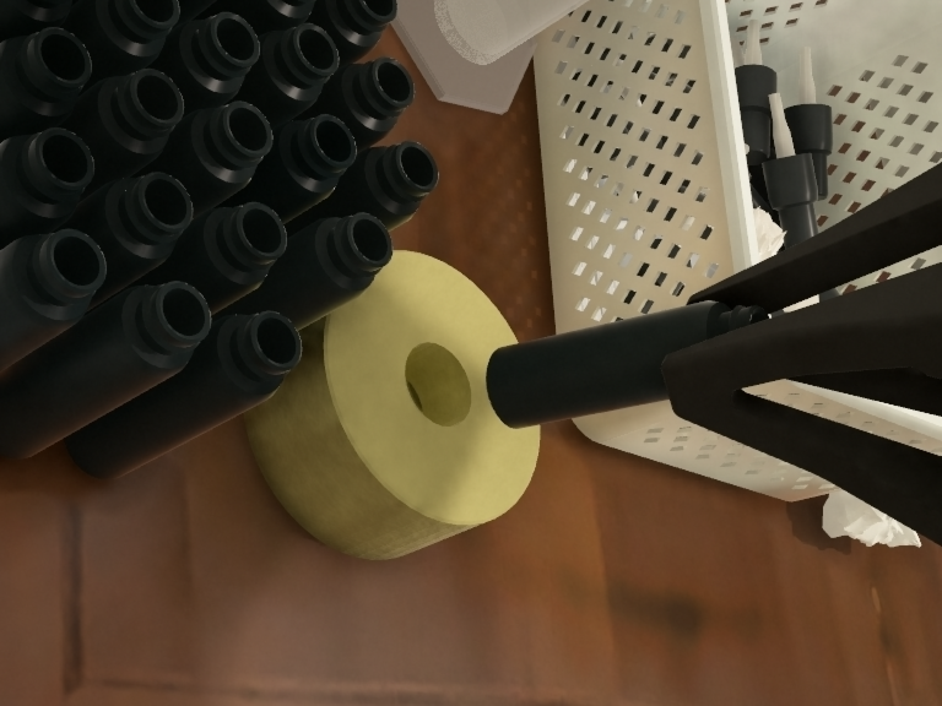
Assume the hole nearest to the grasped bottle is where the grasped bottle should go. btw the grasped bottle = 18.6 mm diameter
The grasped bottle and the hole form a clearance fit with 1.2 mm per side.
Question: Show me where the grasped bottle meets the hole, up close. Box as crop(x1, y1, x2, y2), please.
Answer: crop(280, 130, 770, 620)
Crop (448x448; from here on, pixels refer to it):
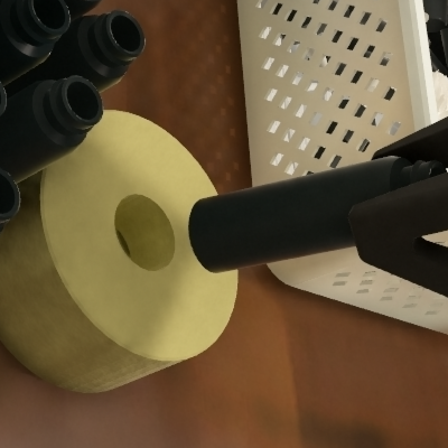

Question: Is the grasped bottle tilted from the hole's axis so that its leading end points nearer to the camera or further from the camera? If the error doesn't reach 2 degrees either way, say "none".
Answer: nearer

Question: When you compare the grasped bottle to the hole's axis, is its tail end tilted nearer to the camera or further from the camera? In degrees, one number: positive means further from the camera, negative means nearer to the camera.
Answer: 6

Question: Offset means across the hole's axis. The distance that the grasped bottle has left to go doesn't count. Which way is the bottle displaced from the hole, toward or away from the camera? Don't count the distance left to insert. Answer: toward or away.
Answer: toward

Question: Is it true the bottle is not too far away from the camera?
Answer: Yes

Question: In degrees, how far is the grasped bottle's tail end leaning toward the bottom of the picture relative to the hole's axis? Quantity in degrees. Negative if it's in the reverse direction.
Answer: 11

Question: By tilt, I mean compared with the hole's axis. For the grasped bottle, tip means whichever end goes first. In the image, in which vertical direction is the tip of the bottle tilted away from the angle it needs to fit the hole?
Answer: Up

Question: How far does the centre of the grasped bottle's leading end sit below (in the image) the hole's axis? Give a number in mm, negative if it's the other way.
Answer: 7.7

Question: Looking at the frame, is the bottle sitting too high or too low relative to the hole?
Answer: Too low
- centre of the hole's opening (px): [145, 232]
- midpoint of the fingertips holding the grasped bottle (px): [364, 206]
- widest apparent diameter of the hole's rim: 82 px
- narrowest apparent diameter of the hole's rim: 55 px
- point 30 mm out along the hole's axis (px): [226, 193]
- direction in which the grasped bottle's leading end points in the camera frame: [-0.81, 0.18, 0.56]
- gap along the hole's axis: 25.9 mm
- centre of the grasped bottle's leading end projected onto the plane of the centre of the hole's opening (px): [138, 268]
